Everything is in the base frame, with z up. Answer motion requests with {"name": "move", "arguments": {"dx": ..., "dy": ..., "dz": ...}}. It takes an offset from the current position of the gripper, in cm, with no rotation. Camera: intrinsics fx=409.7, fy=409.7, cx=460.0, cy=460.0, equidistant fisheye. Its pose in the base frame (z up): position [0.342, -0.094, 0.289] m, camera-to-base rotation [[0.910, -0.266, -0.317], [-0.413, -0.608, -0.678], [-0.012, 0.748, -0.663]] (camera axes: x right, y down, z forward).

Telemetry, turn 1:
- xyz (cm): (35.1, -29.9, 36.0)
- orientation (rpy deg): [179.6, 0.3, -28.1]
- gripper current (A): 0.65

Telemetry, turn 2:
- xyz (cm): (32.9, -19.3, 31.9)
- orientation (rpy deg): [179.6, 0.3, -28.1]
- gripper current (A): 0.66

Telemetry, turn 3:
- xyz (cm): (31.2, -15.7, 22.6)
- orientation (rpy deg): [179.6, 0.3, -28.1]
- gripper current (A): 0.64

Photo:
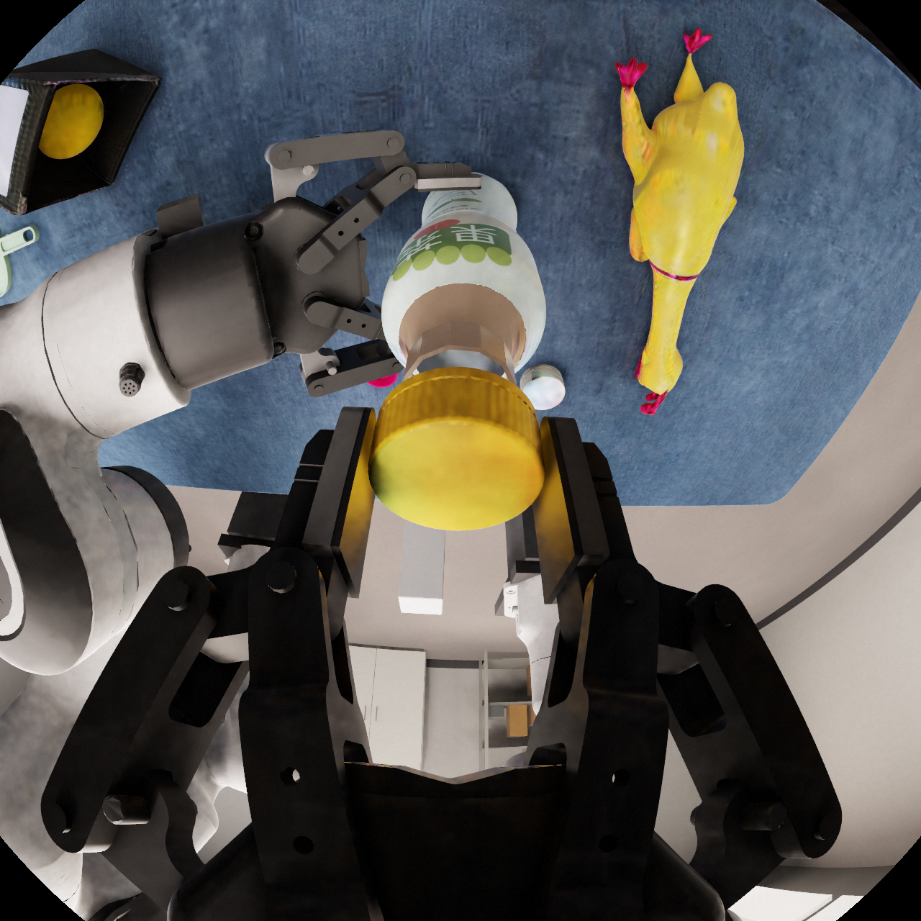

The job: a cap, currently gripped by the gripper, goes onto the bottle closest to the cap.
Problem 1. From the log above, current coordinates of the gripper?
(31.2, -15.7, 22.6)

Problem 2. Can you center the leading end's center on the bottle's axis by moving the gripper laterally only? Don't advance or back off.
{"name": "move", "arguments": {"dx": -0.3, "dy": -0.6, "dz": 0.0}}

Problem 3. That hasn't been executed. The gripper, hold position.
{"name": "move", "arguments": {"dx": 0.0, "dy": 0.0, "dz": 0.0}}
